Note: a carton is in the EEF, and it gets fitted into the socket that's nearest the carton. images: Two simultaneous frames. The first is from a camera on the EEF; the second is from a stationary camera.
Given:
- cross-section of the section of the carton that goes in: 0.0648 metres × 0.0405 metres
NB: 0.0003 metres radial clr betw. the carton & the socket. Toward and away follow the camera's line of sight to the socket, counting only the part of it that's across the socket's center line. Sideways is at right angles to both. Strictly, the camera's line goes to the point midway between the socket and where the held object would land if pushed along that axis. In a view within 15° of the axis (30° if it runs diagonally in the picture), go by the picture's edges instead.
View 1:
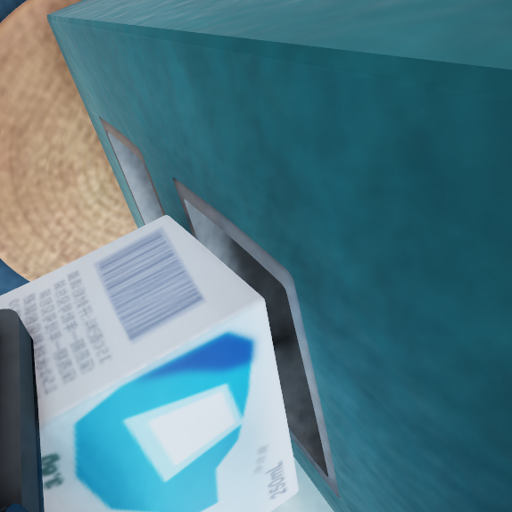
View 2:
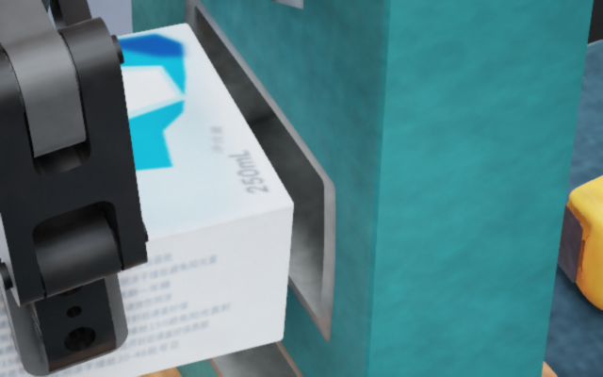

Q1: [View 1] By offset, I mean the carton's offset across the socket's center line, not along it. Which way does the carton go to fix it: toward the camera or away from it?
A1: Toward the camera, 2 mm.
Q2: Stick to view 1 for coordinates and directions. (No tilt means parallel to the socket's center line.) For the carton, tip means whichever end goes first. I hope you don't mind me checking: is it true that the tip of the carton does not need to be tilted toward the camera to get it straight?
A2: No
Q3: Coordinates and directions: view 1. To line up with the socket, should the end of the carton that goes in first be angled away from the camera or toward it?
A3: toward
